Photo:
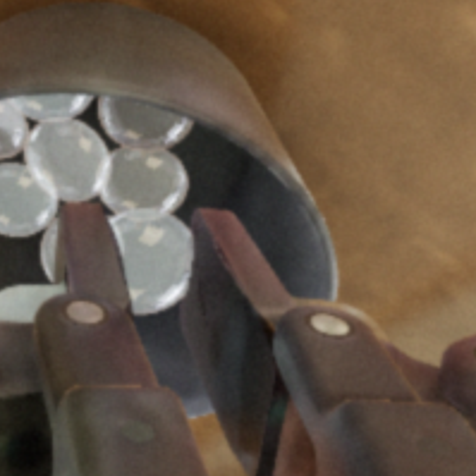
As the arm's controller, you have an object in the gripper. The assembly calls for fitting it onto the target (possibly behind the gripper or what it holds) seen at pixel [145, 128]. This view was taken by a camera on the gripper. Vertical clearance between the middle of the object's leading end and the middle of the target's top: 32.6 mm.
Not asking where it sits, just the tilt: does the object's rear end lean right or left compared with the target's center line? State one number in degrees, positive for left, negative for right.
-10

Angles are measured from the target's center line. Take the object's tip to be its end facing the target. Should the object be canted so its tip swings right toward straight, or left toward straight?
Right

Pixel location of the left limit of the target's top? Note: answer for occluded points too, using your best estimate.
(115, 126)

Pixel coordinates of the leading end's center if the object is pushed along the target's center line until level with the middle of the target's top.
(145, 129)

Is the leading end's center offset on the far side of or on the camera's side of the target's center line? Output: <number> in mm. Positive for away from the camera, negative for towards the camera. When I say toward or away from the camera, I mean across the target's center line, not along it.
0.2

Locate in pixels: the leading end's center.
(138, 250)

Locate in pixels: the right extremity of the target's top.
(175, 130)

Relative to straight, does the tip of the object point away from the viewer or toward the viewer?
away
